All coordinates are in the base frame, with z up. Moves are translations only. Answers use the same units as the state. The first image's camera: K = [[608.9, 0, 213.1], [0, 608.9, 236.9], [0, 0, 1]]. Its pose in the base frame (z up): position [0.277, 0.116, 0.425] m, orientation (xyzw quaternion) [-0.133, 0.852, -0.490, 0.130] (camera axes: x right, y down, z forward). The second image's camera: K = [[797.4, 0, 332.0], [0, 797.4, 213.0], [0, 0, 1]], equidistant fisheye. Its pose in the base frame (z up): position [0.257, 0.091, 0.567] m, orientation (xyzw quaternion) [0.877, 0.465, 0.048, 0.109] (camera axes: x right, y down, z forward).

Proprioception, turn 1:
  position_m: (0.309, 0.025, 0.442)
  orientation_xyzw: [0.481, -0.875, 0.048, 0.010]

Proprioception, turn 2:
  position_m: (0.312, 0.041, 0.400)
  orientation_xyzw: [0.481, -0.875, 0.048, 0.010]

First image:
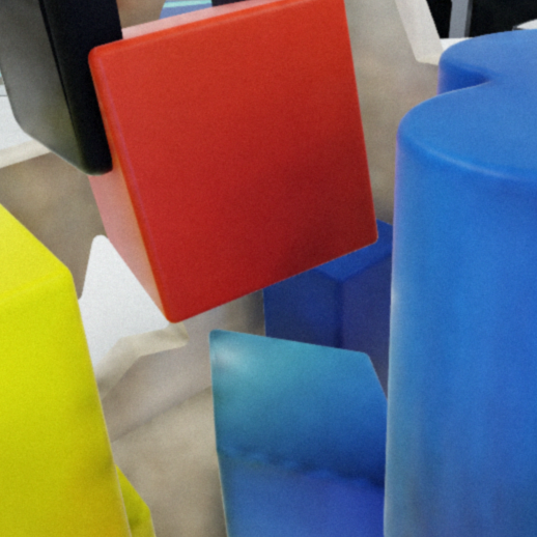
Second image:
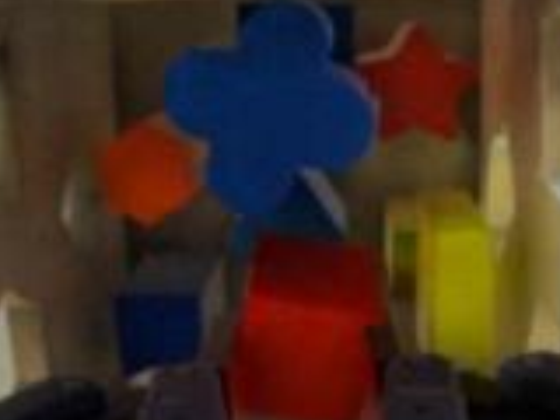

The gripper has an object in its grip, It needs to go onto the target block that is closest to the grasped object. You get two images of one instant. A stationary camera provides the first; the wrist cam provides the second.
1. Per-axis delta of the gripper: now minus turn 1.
(0.003, 0.016, -0.042)
